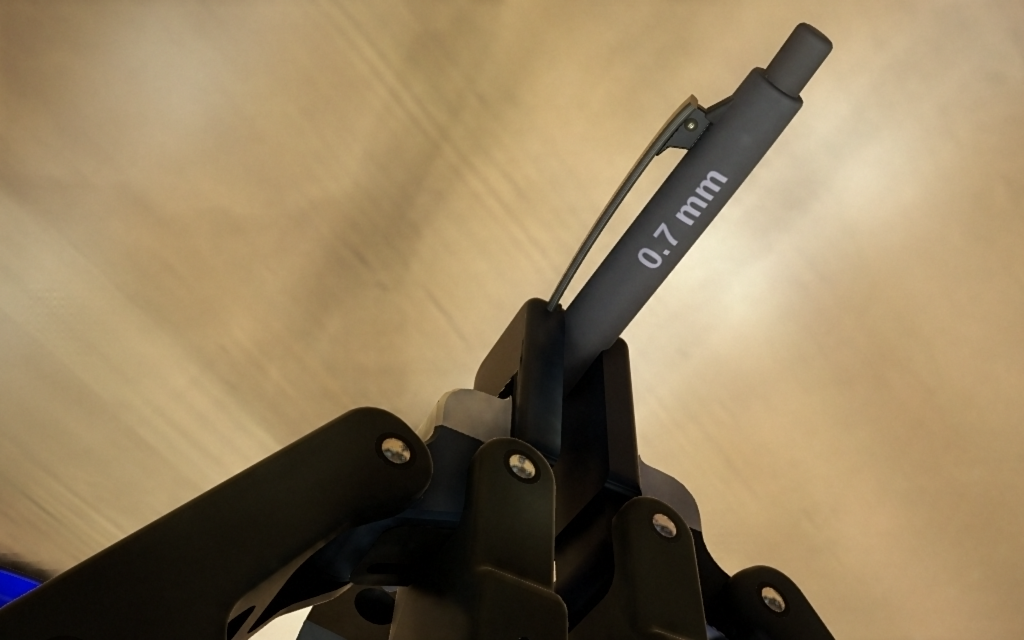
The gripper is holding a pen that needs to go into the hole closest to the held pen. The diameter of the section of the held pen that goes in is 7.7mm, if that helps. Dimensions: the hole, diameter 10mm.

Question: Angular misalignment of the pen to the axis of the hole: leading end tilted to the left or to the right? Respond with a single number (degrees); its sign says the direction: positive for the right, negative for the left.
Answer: -8
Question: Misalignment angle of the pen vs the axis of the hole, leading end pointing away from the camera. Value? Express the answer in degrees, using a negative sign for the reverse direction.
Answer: 4
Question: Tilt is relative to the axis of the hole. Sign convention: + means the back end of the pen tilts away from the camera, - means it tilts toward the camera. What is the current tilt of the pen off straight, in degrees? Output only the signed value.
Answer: -4
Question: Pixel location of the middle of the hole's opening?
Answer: (376, 606)
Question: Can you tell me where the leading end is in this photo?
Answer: (387, 584)
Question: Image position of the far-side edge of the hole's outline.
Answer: (384, 591)
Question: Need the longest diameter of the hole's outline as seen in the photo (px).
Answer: 47
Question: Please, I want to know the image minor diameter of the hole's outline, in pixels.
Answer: 34
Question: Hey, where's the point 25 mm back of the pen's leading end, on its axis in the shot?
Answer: (443, 511)
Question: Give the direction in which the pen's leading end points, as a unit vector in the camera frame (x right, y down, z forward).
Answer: [-0.50, 0.71, 0.50]
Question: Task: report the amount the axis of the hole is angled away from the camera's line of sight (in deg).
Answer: 46
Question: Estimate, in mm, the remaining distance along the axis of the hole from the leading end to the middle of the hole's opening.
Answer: 6.8 mm
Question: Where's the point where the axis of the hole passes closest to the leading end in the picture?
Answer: (387, 584)
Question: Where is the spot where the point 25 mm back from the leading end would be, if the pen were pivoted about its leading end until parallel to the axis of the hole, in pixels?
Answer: (430, 498)
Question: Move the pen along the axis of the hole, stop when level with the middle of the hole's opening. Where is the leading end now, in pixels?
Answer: (377, 606)
